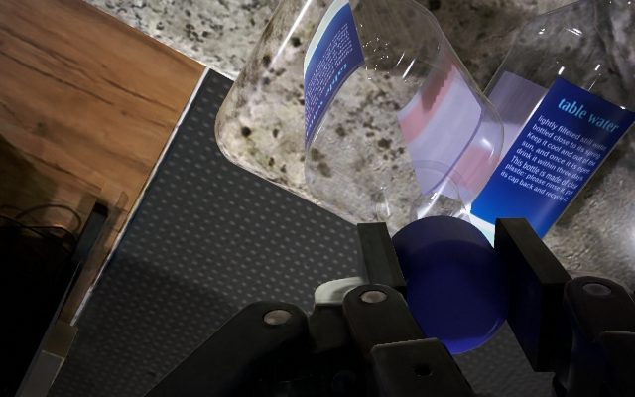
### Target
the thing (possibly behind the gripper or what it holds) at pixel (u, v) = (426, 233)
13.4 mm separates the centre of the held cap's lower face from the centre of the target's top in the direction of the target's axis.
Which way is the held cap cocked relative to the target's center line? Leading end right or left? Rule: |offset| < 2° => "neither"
Left

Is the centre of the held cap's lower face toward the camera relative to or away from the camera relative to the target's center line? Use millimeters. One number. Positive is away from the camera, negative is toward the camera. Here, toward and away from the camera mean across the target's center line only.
2.6

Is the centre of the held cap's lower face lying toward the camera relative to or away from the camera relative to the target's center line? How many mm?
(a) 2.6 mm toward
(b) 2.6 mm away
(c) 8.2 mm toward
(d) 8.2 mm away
b

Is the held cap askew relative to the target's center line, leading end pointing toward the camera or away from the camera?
Away

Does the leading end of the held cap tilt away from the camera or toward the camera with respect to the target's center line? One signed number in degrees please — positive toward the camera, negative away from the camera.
-12

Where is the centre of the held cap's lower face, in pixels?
(436, 270)

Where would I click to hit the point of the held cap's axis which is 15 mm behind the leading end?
(448, 296)

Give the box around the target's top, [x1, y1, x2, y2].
[382, 195, 471, 269]

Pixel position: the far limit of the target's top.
(436, 267)

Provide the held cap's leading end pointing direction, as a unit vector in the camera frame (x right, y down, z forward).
[-0.02, -0.32, 0.95]

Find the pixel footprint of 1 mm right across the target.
3.6

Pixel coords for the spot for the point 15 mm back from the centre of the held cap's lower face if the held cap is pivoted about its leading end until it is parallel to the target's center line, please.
(447, 307)

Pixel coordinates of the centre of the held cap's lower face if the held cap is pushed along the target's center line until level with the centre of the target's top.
(427, 241)
